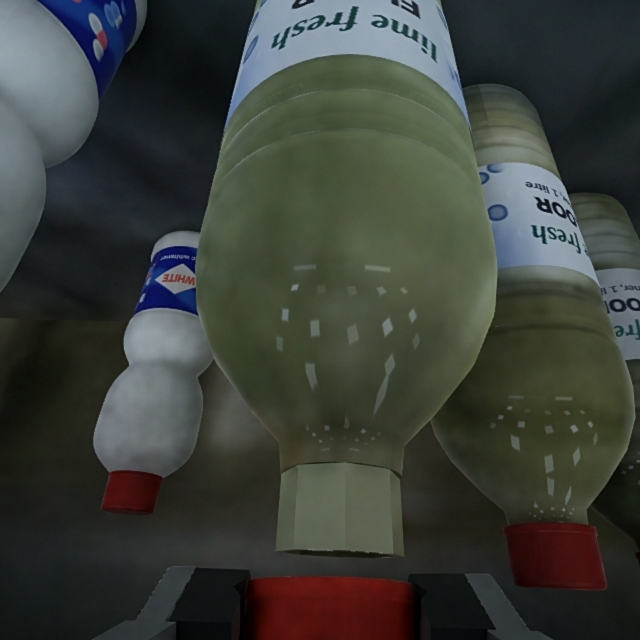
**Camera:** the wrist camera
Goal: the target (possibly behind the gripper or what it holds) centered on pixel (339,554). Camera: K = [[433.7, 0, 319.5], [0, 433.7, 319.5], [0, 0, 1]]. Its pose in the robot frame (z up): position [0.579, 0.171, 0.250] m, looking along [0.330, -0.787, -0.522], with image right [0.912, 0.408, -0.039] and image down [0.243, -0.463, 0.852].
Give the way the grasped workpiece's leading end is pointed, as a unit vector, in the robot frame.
[0.01, -0.07, -1.00]
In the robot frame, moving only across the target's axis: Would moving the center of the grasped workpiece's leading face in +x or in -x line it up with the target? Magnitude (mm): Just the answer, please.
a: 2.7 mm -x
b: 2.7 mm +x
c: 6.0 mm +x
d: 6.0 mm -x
b
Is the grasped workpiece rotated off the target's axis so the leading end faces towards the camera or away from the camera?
Away
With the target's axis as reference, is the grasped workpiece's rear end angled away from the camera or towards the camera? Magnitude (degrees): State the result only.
4° towards
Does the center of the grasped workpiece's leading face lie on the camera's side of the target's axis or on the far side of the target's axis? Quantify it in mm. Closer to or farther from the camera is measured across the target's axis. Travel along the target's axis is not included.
Unclear from this view: somewhere between 8.0 mm to the camera's side and 6.0 mm to the far side. I'd look again from closer, or from another side.
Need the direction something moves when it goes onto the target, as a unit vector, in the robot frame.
[0.00, 0.00, -1.00]
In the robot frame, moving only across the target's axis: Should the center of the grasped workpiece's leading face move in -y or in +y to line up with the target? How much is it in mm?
1.5 mm -y
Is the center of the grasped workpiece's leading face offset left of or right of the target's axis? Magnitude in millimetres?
1.8 mm left
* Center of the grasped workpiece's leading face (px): (329, 583)
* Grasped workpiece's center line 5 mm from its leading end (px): (328, 616)
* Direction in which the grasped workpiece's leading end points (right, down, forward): [0.02, -0.82, 0.58]
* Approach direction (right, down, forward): [0.04, -0.85, 0.52]
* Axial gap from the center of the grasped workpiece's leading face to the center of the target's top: 5.0 mm
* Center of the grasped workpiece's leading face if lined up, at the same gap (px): (338, 584)
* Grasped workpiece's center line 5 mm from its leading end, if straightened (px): (328, 616)
